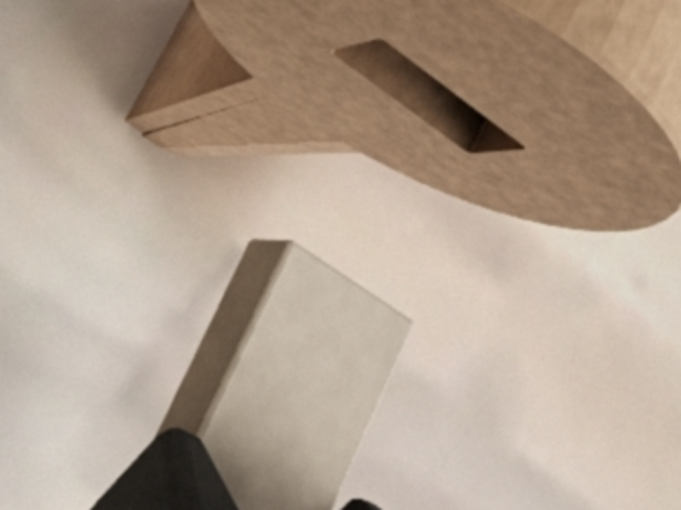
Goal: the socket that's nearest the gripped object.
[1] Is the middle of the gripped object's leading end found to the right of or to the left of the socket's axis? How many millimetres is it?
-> 0.4 mm left
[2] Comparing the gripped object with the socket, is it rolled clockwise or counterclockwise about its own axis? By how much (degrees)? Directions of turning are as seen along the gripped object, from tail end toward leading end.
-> 6° clockwise
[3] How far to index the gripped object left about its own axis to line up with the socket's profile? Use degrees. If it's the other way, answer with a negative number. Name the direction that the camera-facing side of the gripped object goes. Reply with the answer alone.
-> 6
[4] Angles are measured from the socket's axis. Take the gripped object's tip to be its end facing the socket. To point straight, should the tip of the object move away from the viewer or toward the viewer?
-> toward
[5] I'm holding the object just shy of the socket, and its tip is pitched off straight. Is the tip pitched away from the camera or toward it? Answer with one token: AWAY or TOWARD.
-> AWAY
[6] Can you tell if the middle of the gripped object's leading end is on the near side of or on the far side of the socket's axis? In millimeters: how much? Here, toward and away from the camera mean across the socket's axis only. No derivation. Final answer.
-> 0.3 mm to the far side
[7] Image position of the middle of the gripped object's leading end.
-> (334, 279)
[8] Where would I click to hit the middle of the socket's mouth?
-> (428, 100)
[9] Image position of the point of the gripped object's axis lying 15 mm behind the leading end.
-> (273, 411)
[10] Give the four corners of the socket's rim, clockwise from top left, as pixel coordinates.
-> (328, 51), (381, 37), (527, 149), (468, 153)
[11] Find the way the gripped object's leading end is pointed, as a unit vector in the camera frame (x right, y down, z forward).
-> [0.40, -0.89, 0.23]
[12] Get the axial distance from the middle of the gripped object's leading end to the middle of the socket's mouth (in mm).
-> 22.0
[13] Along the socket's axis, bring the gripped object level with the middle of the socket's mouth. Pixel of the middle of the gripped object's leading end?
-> (424, 99)
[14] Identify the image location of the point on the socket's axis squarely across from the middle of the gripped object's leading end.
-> (338, 281)
